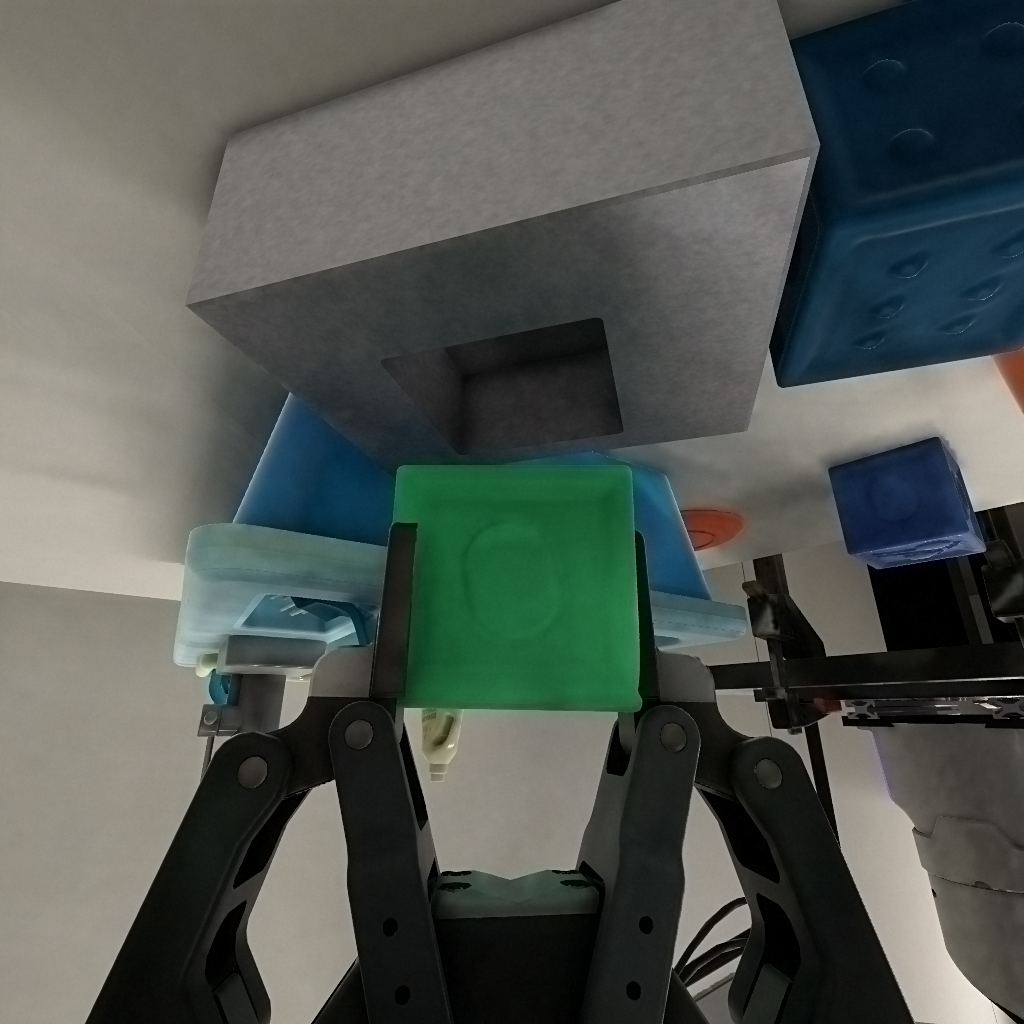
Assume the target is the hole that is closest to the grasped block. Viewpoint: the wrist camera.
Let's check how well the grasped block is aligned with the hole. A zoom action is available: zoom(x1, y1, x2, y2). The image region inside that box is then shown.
zoom(230, 210, 770, 750)
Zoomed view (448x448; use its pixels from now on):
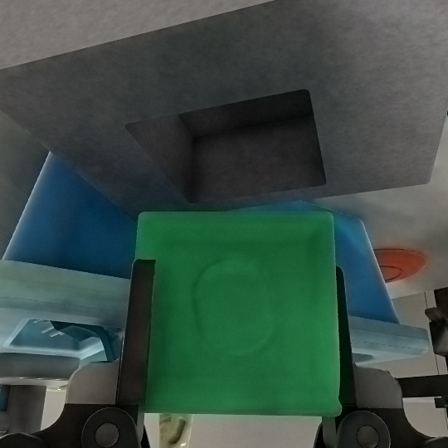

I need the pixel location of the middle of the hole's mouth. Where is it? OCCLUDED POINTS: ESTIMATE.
(236, 158)

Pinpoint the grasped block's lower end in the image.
(238, 239)

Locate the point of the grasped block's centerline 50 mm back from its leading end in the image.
(235, 396)

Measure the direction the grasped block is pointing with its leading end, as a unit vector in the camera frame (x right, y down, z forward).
[0.02, -0.96, 0.28]

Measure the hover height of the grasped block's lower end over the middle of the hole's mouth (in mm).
26.0 mm

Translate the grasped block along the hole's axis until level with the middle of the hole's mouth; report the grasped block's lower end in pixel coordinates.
(237, 171)

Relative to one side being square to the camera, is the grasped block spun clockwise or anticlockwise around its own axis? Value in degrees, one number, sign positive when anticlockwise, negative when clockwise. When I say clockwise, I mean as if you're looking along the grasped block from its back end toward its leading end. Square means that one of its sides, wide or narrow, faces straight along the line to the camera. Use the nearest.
2

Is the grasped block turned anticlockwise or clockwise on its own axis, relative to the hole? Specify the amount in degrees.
Clockwise, 14 degrees

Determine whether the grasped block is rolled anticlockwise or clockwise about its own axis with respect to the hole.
Clockwise

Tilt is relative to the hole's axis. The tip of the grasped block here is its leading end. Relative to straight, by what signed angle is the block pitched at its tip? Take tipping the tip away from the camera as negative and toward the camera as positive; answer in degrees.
+4°

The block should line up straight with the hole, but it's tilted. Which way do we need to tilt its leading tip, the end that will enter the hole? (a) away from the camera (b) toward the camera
a

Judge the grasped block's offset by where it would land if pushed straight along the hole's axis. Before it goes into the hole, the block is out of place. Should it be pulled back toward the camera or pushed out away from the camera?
Pulled back

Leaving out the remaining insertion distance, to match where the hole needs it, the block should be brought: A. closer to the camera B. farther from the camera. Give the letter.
A
